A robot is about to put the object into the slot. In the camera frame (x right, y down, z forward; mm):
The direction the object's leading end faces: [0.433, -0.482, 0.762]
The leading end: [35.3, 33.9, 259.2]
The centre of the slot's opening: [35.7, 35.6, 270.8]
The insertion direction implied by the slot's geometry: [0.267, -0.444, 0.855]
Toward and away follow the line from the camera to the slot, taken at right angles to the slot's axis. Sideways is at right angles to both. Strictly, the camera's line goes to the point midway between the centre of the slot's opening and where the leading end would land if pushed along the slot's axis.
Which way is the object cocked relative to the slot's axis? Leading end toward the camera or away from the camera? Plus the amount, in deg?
Toward, 6 degrees

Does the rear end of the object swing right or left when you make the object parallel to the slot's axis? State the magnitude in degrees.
Right, 9 degrees

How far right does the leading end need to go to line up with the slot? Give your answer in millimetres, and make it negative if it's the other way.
-1

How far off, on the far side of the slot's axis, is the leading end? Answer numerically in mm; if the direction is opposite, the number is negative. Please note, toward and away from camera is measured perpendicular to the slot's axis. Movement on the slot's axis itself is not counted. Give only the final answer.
-7
